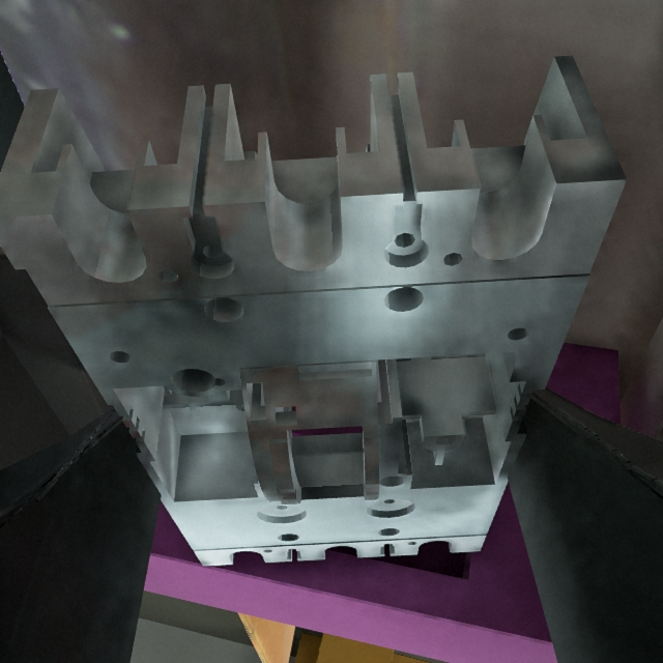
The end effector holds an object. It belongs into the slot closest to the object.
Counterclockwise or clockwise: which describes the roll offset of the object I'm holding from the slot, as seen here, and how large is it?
Counterclockwise, 16°.
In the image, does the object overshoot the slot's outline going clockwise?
No.
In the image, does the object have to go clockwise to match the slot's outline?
Yes.
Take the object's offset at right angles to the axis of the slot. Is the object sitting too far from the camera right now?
No
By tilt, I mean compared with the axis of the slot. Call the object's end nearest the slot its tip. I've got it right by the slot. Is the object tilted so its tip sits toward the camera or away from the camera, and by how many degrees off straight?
Tip away from the camera, 4°
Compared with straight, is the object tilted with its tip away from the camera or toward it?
It's tilted with its tip away from the camera.
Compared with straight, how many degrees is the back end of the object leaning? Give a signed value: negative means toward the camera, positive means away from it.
-4°
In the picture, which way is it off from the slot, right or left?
left
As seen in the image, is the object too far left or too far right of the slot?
Too far left
